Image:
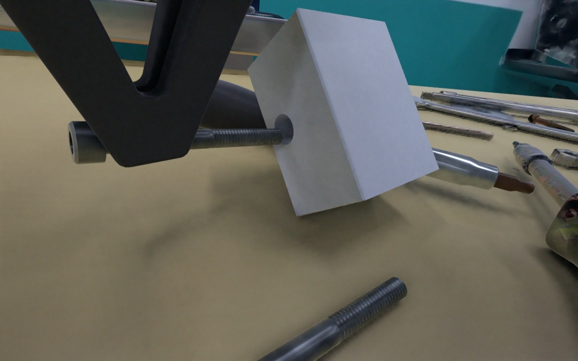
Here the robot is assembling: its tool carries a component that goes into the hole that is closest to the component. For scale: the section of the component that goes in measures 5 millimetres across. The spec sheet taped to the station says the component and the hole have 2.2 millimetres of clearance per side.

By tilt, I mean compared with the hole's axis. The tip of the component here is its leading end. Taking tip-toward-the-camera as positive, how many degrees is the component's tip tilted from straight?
-3 degrees
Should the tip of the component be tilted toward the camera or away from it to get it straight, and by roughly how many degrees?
Toward the camera, 3°
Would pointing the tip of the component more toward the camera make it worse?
No
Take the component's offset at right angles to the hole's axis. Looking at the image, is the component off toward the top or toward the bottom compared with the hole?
It's off toward the bottom of the image.
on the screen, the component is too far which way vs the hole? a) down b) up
a
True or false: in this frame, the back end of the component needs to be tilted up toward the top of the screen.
False
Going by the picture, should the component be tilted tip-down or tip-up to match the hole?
tip-up
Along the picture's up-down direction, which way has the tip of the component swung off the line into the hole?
Downward
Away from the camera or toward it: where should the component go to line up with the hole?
Toward it
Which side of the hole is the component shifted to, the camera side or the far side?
The far side, 1.4 mm.
